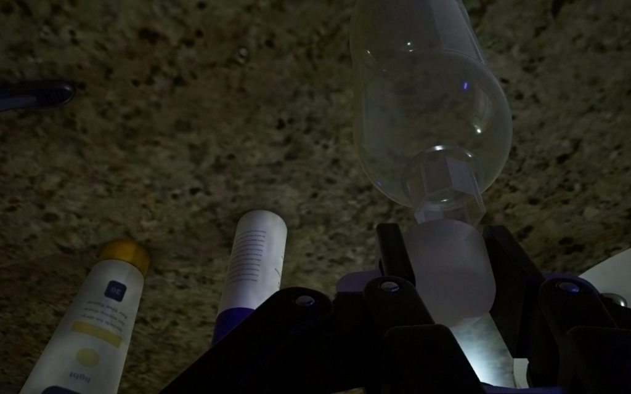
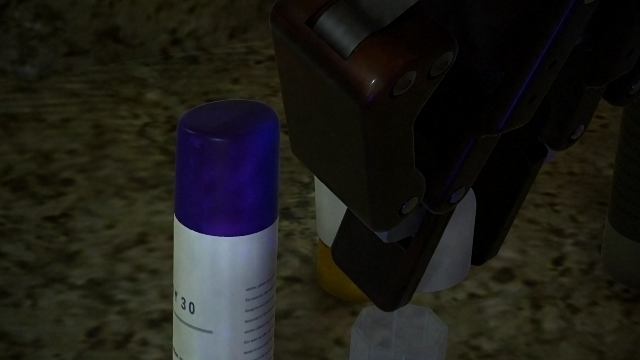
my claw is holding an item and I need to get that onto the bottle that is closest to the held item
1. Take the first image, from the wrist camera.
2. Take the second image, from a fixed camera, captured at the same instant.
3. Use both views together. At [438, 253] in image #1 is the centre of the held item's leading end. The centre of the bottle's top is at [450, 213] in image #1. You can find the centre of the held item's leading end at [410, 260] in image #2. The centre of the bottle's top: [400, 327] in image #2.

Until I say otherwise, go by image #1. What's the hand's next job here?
Move the item 6.0 mm right and 1.3 mm toward the camera. Then slide it straight on.
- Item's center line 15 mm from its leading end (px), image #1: [445, 290]
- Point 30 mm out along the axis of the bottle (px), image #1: [467, 283]
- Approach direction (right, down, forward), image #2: [-0.05, 0.86, 0.50]
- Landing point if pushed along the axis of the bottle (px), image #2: [405, 313]
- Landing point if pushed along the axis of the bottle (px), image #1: [432, 220]

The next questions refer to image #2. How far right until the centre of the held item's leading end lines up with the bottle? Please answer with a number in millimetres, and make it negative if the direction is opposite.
-1.1

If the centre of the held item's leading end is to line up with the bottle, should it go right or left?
Left
